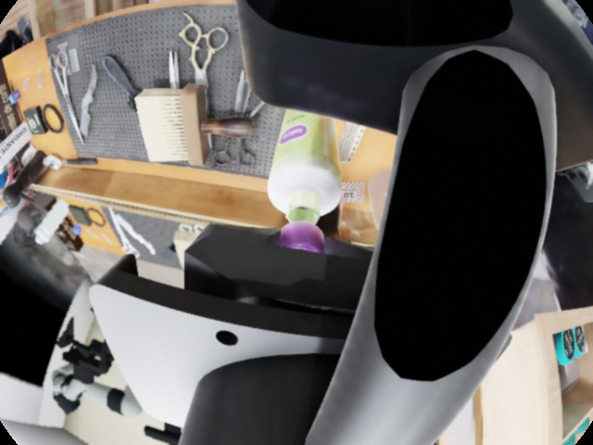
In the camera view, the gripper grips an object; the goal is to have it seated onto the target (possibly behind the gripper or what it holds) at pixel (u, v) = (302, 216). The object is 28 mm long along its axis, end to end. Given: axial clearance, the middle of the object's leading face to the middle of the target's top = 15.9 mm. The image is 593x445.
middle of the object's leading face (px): (301, 237)
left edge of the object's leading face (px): (278, 235)
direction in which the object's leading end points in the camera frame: [0.06, -0.68, 0.73]
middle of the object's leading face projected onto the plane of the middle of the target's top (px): (302, 217)
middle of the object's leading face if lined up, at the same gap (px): (301, 236)
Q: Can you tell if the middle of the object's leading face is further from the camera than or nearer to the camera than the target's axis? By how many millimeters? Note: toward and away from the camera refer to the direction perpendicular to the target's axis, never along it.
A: further, 0.5 mm
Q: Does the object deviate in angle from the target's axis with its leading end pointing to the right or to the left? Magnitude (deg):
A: 0°
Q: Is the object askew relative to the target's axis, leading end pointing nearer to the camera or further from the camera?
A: further
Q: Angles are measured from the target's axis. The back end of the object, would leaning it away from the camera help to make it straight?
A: Yes
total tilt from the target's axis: 7°
